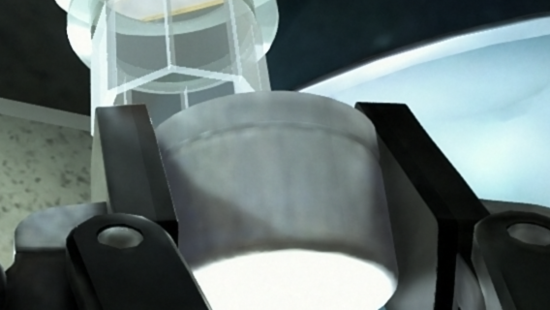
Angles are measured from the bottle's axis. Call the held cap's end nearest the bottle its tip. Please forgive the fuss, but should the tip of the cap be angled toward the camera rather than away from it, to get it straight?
No
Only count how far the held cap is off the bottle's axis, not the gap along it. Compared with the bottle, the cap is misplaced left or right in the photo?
Right
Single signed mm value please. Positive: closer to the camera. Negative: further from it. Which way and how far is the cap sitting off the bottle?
2.6
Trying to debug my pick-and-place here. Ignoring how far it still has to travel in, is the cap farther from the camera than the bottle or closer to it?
Closer
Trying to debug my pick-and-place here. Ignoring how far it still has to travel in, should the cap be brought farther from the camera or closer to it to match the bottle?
Farther
